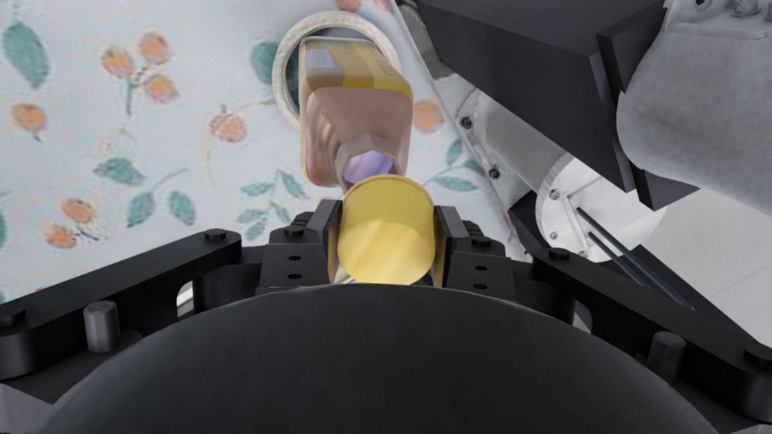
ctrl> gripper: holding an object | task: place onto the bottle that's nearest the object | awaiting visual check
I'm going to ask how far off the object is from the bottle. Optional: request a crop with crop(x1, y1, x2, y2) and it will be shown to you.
crop(280, 120, 480, 320)
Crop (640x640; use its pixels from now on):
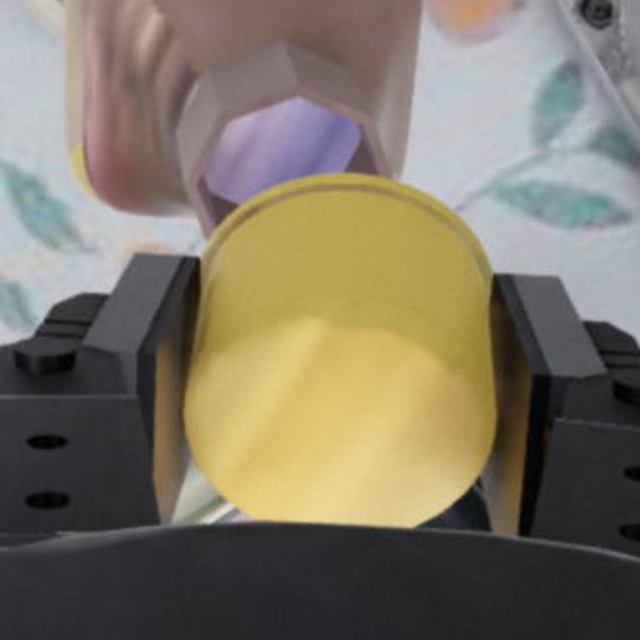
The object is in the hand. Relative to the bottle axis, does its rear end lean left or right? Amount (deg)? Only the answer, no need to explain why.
left, 13 degrees
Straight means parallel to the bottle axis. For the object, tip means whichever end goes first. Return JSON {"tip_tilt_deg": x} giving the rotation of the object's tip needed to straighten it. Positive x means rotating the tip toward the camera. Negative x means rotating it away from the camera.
{"tip_tilt_deg": -7}
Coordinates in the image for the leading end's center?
(344, 299)
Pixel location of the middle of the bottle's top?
(292, 188)
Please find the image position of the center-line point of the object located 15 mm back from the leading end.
(340, 388)
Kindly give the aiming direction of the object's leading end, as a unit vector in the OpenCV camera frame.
[0.03, -0.60, 0.80]
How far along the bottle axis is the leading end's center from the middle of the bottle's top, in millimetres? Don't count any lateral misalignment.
32.3 mm
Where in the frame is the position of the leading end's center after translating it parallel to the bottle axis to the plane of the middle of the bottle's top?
(305, 187)
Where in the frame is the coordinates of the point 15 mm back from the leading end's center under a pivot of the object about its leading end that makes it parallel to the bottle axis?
(367, 365)
